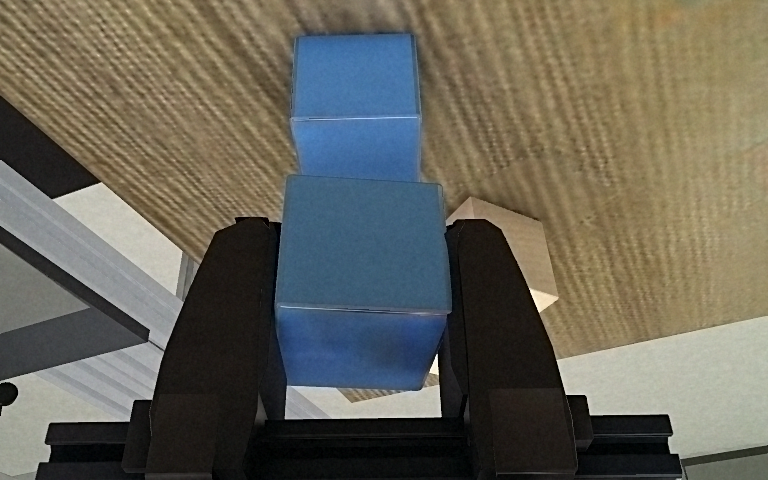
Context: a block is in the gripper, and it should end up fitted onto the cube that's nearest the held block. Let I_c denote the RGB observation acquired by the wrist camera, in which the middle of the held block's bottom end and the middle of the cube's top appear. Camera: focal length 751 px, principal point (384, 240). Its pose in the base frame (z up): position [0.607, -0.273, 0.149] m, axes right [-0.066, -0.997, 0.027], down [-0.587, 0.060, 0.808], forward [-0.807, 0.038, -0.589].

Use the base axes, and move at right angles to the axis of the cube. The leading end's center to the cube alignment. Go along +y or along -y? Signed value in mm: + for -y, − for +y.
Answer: -1

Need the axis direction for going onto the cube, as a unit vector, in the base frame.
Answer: [0.00, 0.00, -1.00]

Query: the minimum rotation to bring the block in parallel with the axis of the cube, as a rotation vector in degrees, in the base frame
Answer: [1, -1, 0]

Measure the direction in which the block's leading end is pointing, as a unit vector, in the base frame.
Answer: [-0.02, -0.01, -1.00]

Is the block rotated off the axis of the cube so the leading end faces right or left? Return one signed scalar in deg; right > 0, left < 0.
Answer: 1

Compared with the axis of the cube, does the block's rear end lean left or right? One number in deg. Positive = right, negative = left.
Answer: -1

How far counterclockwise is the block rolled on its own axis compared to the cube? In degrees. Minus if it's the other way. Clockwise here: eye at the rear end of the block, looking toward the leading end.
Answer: -8

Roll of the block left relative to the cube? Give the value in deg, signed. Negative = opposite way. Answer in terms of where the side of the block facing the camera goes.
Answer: -8

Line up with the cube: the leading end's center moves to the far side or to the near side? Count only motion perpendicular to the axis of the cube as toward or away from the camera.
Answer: far side

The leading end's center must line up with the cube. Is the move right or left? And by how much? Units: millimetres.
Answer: 0 mm

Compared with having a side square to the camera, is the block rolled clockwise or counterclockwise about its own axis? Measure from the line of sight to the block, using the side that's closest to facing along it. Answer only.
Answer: clockwise

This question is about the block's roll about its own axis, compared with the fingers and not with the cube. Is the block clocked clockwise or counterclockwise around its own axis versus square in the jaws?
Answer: clockwise

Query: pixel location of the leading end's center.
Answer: (358, 224)

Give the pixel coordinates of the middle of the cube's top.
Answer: (358, 163)

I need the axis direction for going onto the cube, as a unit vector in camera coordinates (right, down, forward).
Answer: [-0.03, -0.81, 0.59]

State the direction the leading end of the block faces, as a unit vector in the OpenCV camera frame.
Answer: [-0.01, -0.79, 0.61]

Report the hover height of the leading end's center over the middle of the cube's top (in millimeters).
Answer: 27 mm

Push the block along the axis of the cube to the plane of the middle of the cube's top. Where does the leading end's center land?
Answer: (357, 129)

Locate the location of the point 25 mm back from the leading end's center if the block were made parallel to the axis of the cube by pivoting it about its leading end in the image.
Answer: (359, 333)

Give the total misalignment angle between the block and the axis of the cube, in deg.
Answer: 1°
